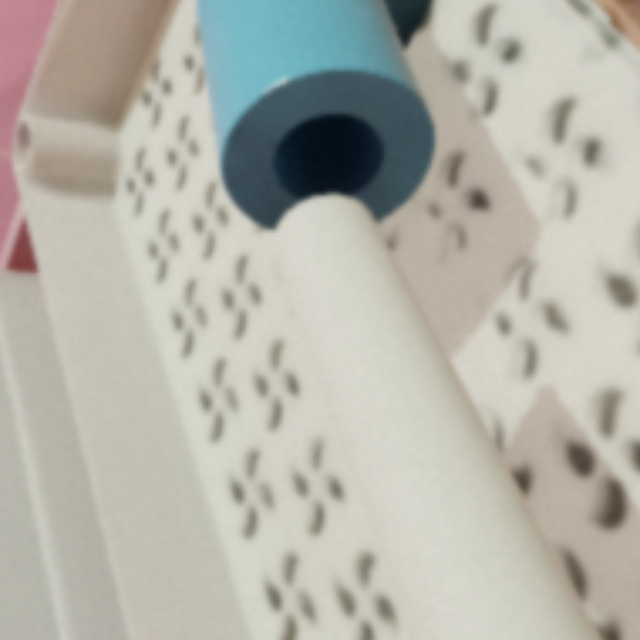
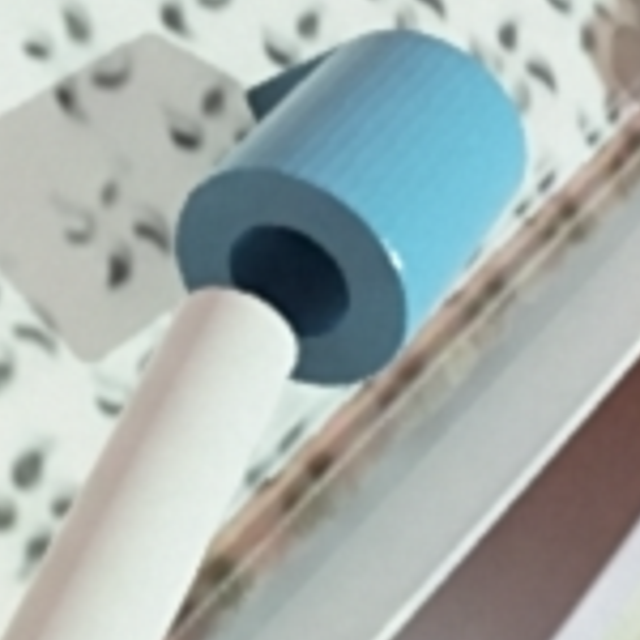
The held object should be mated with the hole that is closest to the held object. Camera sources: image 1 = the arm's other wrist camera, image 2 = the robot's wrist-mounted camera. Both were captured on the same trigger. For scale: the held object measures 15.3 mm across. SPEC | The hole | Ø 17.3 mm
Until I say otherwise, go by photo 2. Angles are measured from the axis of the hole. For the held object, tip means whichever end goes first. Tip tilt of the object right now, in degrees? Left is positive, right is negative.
+10°
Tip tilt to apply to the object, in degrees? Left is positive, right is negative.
-10°
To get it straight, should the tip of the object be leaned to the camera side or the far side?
Lean it 3° to the far side.
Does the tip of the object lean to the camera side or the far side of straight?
It leans to the camera side, by 3°.
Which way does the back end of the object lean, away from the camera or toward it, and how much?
Away from the camera, 3 degrees.
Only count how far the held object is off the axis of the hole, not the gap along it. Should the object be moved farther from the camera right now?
Yes
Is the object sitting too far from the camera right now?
No
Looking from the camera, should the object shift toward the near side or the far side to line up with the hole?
Far side
